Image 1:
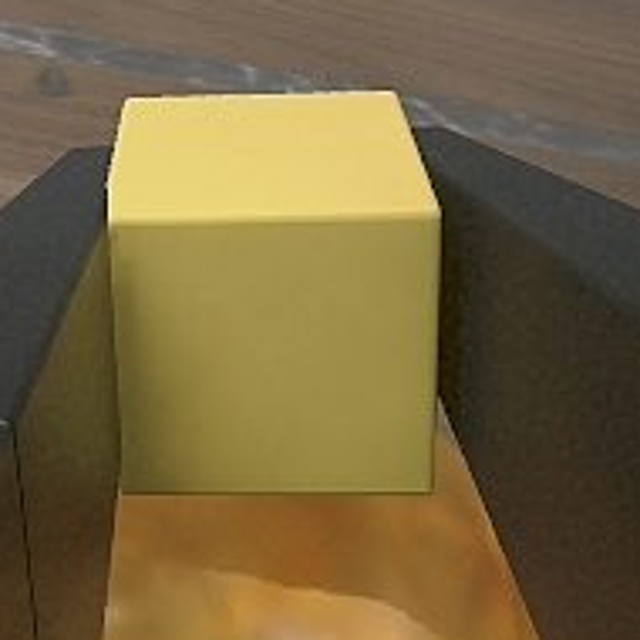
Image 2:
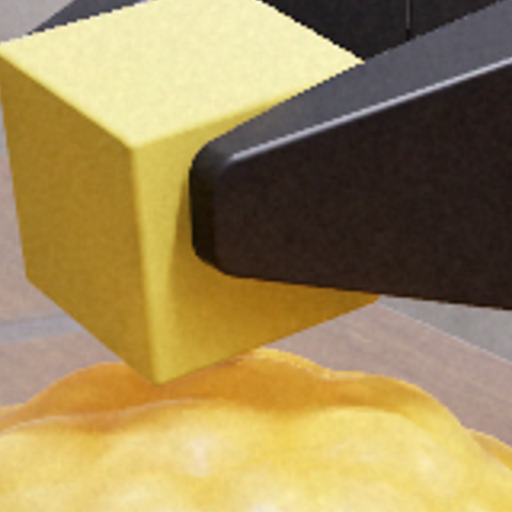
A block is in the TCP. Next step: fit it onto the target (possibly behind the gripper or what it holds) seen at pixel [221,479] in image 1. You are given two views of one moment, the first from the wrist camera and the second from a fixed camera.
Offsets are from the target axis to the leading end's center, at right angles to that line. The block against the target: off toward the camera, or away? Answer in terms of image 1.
away
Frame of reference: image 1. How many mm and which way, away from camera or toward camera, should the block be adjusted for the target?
3.1 mm toward the camera.
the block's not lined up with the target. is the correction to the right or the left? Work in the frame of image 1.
to the left
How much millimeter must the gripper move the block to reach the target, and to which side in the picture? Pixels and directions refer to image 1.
2.5 mm to the left
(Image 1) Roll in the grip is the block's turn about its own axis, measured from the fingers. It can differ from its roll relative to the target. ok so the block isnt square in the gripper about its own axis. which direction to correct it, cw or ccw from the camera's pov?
ccw
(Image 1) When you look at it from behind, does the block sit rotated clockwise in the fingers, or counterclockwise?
clockwise
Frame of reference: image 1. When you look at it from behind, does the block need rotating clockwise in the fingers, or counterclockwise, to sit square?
counterclockwise
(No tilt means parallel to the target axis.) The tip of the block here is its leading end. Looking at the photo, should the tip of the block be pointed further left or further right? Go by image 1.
It should be pointed further left.
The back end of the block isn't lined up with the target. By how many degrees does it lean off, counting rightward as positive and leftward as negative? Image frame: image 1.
-13°
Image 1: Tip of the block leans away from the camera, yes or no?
No
